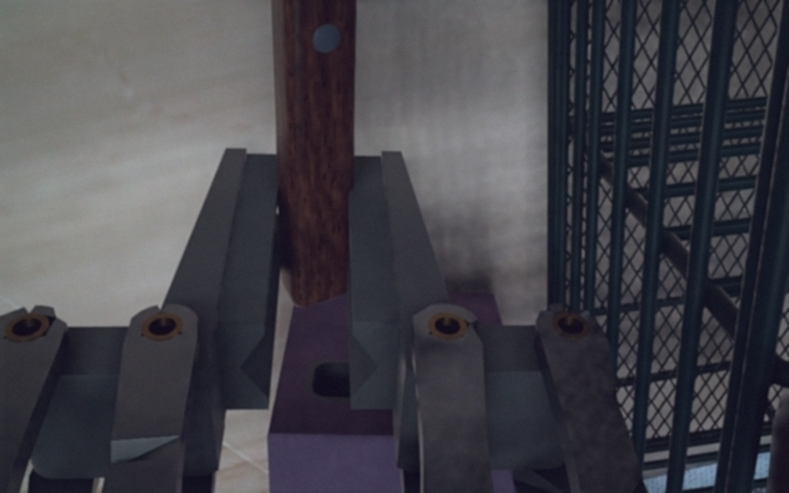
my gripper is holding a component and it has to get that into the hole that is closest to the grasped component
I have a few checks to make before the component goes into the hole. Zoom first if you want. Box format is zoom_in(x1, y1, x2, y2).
zoom_in(160, 0, 620, 460)
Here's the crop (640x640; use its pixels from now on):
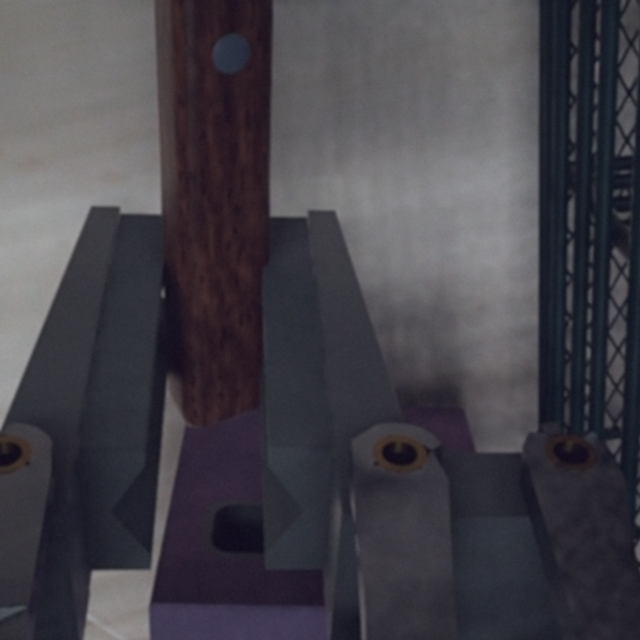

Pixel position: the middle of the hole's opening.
[263, 528]

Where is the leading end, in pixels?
[217, 409]

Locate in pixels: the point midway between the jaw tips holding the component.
[214, 278]

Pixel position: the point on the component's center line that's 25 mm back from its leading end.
[216, 282]

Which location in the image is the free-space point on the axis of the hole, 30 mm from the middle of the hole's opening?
[265, 379]

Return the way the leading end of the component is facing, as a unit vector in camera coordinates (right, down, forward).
[-0.05, 0.81, 0.58]

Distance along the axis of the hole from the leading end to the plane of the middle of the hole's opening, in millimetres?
24.5 mm

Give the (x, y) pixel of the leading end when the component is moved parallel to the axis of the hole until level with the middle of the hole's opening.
[218, 530]

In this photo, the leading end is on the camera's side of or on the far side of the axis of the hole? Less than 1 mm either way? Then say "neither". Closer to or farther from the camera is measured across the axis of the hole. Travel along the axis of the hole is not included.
neither

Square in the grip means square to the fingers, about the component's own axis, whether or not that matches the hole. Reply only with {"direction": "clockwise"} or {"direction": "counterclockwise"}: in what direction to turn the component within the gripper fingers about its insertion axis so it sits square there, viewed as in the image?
{"direction": "clockwise"}

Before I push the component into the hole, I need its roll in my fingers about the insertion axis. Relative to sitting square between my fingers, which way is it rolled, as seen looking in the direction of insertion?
Counterclockwise

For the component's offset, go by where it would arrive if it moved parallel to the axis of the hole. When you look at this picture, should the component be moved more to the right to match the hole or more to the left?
right

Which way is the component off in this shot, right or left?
It's off to the left.

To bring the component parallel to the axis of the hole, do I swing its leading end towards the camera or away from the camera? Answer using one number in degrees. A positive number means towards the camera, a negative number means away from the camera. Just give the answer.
10

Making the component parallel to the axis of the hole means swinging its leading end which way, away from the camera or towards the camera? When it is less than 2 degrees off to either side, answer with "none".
towards

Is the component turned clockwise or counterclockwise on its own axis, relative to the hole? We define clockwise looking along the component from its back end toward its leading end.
counterclockwise

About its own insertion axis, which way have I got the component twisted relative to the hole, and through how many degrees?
Counterclockwise, through 28 degrees.

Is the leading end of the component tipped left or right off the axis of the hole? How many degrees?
0 degrees

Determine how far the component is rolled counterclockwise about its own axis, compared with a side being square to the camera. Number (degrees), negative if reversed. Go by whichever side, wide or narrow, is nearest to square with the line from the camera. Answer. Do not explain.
24
